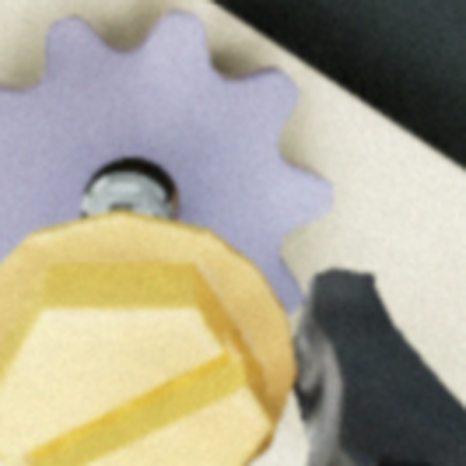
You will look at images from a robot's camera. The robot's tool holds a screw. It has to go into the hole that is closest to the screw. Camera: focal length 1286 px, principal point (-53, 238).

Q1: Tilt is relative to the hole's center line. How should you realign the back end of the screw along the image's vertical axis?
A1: Tilt it up
